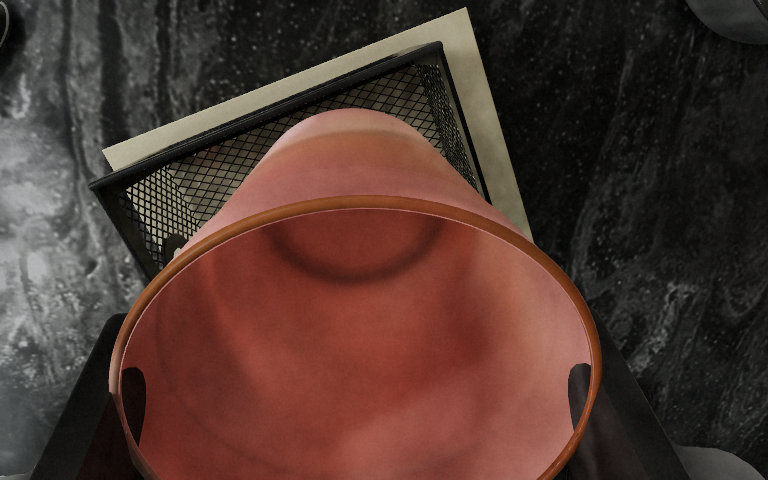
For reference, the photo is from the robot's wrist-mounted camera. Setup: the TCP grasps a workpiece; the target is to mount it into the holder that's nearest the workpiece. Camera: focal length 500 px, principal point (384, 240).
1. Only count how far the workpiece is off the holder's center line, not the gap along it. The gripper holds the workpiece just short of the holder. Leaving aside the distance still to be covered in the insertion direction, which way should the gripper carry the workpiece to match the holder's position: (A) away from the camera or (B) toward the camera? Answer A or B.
A

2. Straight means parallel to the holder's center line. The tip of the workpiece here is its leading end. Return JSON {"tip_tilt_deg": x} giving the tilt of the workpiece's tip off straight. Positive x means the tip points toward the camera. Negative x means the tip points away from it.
{"tip_tilt_deg": 9}

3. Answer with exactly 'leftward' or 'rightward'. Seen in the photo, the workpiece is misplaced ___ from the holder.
rightward
